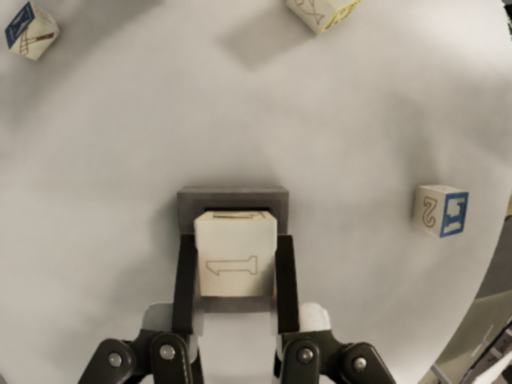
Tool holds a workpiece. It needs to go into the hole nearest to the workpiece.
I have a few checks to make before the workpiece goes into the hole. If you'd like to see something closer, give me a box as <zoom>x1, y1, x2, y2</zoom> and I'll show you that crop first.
<zoom>180, 180, 300, 300</zoom>
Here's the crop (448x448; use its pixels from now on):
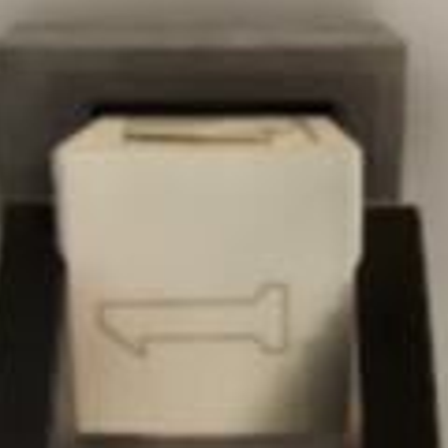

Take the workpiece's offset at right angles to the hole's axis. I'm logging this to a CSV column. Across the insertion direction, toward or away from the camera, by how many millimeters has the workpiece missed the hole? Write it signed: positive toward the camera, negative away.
1.7

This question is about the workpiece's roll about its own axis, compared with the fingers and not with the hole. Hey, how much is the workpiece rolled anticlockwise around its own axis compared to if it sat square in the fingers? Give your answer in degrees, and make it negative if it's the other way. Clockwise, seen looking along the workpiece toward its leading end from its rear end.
1

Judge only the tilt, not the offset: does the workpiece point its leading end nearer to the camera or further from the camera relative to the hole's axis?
Further
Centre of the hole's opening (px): x=213, y=228
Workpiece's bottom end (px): x=214, y=231
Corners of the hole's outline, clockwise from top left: x=78, y=101, x=345, y=100, x=337, y=338, x=93, y=341
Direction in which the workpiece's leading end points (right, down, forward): [-0.06, -0.02, 1.00]
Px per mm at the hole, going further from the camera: 6.7
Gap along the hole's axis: 5.2 mm
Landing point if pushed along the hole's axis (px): x=214, y=216
